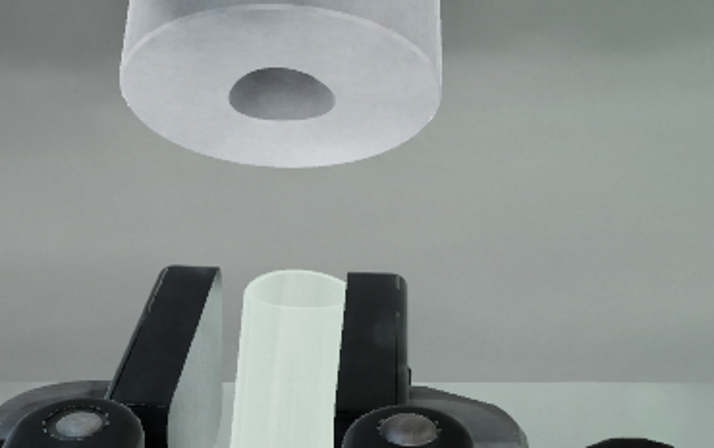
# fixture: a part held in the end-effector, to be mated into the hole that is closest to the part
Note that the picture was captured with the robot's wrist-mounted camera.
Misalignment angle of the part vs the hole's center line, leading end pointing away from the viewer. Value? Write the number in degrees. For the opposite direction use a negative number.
-1
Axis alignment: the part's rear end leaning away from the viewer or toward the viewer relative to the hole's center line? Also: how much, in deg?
1° away
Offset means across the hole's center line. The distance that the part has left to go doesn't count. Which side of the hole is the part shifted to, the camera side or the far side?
The camera side, 5.3 mm.
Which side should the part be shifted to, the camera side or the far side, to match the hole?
The far side, 5.3 mm.
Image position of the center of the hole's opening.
[281, 96]
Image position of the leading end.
[301, 291]
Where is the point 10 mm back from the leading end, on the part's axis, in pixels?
[296, 367]
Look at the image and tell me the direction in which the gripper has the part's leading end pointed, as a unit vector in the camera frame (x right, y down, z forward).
[0.04, -0.83, 0.55]
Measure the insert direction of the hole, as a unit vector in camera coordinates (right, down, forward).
[0.02, -0.82, 0.57]
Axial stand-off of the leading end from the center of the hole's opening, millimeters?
32.0 mm
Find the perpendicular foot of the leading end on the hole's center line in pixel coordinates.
[269, 304]
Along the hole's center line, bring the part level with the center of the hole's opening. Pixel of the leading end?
[310, 79]
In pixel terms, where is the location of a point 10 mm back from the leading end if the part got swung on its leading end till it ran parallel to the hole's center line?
[298, 367]
